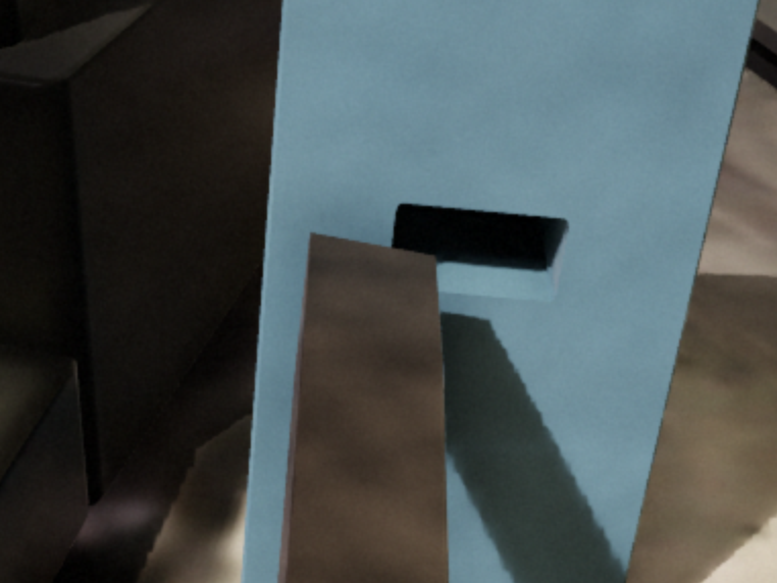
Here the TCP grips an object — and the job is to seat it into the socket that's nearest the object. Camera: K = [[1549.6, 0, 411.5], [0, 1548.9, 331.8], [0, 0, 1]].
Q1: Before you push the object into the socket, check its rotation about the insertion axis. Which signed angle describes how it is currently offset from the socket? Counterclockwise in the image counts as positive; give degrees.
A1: -6°
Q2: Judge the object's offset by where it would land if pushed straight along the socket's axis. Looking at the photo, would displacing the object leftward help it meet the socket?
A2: No
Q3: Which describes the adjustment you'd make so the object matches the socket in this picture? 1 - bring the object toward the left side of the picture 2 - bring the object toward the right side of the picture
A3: 2
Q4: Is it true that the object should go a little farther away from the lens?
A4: Yes
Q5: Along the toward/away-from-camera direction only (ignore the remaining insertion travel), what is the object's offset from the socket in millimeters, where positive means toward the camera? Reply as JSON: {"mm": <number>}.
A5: {"mm": 4.6}
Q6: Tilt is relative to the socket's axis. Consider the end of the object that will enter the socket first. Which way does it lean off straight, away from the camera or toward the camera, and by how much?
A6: Toward the camera, 5°
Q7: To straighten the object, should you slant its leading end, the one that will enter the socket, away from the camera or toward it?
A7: away
